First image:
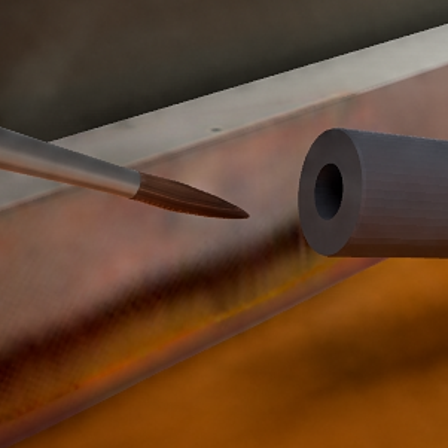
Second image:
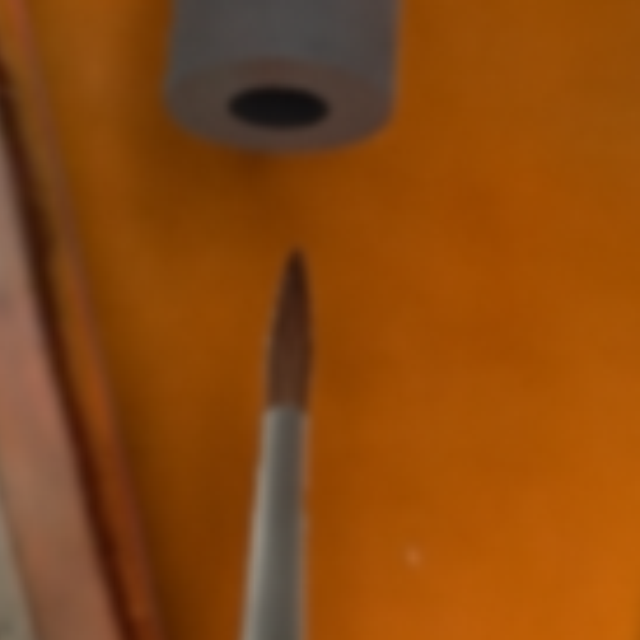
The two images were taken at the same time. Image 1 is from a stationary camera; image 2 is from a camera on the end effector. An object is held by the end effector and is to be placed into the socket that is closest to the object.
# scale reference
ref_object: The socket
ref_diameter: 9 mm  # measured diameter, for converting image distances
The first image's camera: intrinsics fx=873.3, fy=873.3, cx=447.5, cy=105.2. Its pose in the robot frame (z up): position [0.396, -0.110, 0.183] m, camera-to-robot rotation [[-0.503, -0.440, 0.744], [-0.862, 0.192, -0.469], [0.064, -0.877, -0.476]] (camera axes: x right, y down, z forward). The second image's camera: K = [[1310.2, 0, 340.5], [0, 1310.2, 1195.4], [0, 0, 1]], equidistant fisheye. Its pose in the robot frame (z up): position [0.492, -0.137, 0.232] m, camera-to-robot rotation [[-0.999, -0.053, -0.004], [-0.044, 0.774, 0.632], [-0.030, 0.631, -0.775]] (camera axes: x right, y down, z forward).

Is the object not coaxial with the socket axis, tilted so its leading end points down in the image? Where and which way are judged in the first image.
Yes

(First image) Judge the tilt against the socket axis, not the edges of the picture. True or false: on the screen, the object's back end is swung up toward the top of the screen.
True

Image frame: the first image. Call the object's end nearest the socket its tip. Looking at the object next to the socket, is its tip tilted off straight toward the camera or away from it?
Its tip is tilted off away from the camera.

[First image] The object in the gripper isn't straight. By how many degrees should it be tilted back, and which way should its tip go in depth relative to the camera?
7.3°, tip toward the camera

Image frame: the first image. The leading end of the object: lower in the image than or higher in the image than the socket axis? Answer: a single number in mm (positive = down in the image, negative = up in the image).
4.4

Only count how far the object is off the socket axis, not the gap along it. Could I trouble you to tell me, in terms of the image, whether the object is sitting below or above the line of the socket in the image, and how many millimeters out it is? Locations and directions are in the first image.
Below, 4.4 mm
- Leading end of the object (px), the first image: x=248, y=216
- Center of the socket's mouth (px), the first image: x=328, y=191
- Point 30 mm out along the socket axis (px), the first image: x=137, y=179
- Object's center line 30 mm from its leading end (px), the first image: x=49, y=162
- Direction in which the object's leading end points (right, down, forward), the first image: [0.68, 0.31, 0.66]
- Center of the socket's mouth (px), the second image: x=278, y=108
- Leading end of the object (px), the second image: x=297, y=247
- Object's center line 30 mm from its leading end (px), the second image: x=278, y=534
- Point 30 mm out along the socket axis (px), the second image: x=258, y=403
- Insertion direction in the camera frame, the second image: [0.05, -0.94, -0.33]
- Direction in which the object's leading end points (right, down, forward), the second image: [0.04, -0.99, -0.11]
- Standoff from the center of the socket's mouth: 13.2 mm
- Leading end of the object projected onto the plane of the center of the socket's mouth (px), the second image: x=305, y=126
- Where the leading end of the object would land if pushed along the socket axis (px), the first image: x=326, y=219

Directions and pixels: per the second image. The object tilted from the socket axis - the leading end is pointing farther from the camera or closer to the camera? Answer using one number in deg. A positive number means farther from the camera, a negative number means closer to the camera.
13.2

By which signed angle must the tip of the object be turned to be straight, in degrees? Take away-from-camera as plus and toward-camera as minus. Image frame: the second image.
-13.2°
